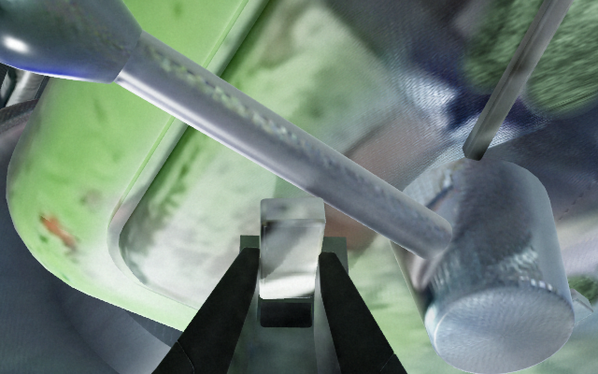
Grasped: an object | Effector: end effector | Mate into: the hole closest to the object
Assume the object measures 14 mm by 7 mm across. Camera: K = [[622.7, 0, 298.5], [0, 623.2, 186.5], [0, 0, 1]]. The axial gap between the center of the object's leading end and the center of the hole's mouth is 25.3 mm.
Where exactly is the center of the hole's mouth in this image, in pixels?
(286, 314)
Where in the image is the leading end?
(286, 288)
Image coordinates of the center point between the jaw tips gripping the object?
(294, 257)
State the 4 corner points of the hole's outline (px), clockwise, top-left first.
(260, 302), (311, 302), (312, 327), (259, 327)
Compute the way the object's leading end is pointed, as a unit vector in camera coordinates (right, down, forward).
[-0.06, 0.63, 0.77]
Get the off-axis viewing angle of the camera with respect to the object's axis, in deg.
30
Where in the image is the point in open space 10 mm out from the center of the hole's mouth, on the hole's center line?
(287, 297)
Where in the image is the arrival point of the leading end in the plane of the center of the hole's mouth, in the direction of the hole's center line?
(283, 333)
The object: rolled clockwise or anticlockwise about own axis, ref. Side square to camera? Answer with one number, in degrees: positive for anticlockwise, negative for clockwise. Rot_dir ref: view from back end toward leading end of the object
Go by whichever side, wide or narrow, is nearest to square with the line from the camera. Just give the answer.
+7
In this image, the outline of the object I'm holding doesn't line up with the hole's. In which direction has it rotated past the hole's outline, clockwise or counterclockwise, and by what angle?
Counterclockwise, 3°.
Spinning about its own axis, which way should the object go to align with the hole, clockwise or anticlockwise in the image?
It should go clockwise.
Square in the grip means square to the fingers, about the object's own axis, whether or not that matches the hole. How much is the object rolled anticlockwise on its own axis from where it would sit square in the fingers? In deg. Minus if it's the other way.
+6
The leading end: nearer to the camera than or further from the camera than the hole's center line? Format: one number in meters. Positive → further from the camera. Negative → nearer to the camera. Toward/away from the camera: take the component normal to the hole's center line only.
-0.006
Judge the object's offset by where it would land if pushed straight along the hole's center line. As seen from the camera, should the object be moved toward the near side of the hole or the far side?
far
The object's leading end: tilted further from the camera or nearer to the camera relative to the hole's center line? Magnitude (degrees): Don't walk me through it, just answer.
1° further
